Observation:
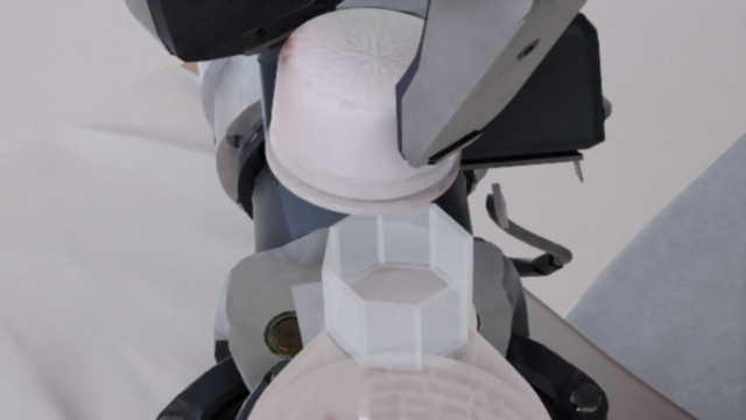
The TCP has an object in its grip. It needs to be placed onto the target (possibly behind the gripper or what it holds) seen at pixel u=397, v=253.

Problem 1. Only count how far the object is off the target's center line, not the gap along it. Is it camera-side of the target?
No.
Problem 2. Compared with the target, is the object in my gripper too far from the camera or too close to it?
It's too far from the camera.
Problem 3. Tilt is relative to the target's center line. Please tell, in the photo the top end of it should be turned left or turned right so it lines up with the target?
left
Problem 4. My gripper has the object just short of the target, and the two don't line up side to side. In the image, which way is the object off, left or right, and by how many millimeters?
Left, 5.4 mm
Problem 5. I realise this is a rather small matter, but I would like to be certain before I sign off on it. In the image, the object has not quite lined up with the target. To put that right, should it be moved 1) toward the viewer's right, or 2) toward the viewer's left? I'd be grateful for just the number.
1
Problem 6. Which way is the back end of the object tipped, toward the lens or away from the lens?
Away from the lens
